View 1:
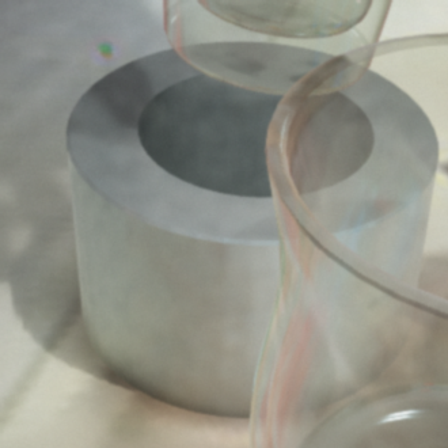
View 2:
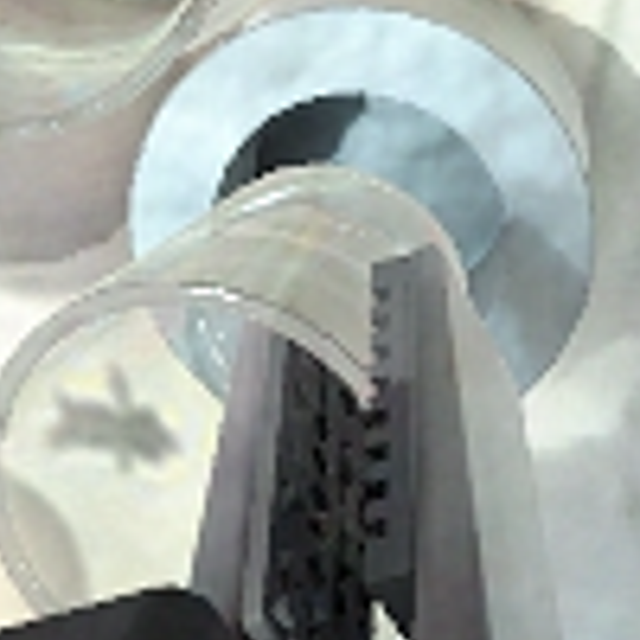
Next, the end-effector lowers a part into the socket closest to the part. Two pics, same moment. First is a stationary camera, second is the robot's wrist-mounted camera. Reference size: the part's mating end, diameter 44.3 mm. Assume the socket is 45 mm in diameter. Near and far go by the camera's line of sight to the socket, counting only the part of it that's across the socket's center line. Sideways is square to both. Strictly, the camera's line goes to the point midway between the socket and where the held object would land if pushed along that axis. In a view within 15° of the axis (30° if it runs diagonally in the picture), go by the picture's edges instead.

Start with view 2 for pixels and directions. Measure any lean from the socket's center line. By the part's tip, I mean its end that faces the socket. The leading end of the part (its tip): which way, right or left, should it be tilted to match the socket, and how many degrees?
Left, 5°
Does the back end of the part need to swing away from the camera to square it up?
No
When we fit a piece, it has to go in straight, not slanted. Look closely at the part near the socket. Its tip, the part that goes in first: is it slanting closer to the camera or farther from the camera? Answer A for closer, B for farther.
A
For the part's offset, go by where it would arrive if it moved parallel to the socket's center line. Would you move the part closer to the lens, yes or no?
Yes
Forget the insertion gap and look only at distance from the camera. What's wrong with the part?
Too far from the camera.
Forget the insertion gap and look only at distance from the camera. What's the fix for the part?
Move it toward the camera.
